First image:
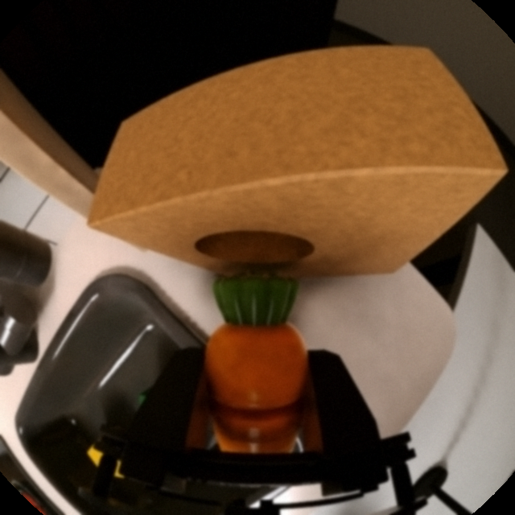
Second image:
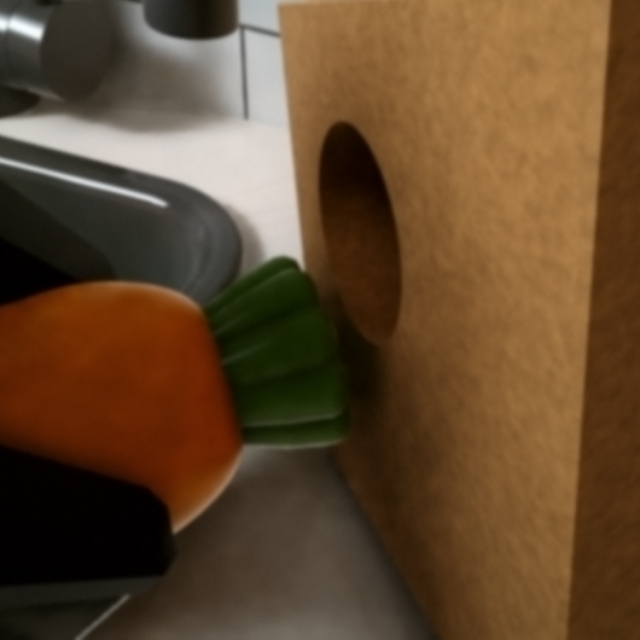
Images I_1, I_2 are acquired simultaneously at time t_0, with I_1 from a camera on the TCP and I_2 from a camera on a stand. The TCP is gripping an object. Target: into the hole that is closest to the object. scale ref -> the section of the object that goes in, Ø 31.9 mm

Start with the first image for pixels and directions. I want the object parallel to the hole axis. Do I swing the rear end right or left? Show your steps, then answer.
Leading end at (255, 270)
50 mm back along its center line: (256, 401)
If it were straight, that would be at (252, 404)
The difference has a component of 4.2 px right
At about 2.7 px/mm, that's 4.2 / 2.7 = 1.6 mm
Its rear end leans asin(1.6 / 50) = 2° that way, so its leading end points left
Answer: left
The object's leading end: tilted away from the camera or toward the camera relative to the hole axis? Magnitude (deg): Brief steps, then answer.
Leading end at (255, 270)
50 mm back along its center line: (256, 401)
If it were straight, that would be at (252, 404)
The difference has a component of 3.6 px away from the camera
At about 0.99 px/mm, that's 3.6 / 0.99 = 3.6 mm
Its rear end leans asin(3.6 / 50) = 4° that way, so its leading end points toward the camera
Answer: toward, 4°
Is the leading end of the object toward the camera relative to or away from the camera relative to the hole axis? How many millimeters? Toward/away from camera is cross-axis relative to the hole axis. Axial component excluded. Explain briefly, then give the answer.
The first image: leading end at (255, 270), hole at (254, 250)
The second image: leading end at (336, 339), hole at (354, 235)
Let g be the gap along the axis, d the offset away from the first image's camera, and s the offset to the right in the first image
s ≈ 0.6 mm
In the first image it looks 7.3 mm out along the axis: 0.97 g + 0.25 d = 7.3
In the second image it looks 16.3 mm across the axis (down is positive): 0.76 d + 0.65 s = 16.3
Solving: g = 2.1 mm, d = 20.9 mm
Answer: away, 20.9 mm
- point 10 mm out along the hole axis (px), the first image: (253, 287)
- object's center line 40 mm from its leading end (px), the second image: (59, 430)
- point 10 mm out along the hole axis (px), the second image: (286, 247)
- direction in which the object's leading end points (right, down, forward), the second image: [0.87, -0.26, 0.43]
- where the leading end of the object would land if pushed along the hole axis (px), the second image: (347, 336)
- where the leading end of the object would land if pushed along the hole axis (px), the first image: (255, 265)
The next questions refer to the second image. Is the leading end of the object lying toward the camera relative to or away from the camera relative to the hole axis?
away
